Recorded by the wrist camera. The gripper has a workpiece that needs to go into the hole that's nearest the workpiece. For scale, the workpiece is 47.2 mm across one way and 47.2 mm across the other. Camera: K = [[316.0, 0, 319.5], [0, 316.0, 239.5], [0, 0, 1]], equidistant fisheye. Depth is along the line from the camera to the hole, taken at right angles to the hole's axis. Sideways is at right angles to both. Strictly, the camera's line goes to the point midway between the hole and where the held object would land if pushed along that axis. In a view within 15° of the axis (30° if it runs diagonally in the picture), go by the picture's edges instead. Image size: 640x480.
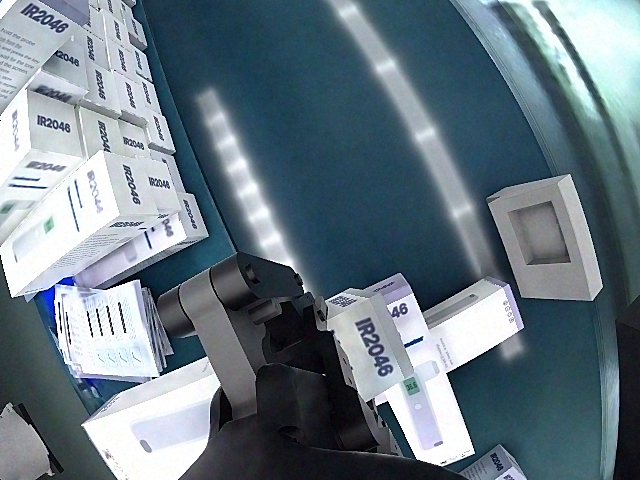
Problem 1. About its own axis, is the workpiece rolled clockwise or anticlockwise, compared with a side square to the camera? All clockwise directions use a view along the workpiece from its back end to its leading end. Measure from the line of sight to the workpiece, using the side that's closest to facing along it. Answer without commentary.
Clockwise
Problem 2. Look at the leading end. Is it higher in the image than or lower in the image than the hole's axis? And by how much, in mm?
8.5 mm higher
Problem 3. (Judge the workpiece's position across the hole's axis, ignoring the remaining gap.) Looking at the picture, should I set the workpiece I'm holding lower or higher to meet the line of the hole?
lower
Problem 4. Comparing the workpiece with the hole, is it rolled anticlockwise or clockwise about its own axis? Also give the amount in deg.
0.2° clockwise
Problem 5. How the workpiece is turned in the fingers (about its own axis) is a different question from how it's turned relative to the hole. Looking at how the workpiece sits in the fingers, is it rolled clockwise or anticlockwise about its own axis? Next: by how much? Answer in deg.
2.1° anticlockwise
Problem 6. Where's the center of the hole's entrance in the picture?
[538, 235]
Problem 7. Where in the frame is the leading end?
[381, 326]
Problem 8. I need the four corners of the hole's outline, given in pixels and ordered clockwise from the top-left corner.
[506, 211], [551, 200], [571, 262], [525, 265]
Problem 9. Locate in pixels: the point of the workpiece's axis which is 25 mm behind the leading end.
[342, 348]
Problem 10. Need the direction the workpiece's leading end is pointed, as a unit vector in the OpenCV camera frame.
[0.88, -0.41, 0.23]
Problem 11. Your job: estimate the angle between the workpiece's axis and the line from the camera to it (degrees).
73.9
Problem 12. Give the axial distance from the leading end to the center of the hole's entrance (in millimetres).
145.7
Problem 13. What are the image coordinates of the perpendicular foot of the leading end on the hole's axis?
[387, 340]
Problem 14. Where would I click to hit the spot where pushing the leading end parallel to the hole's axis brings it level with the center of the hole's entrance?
[534, 224]
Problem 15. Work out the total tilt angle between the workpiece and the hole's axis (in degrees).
0.6
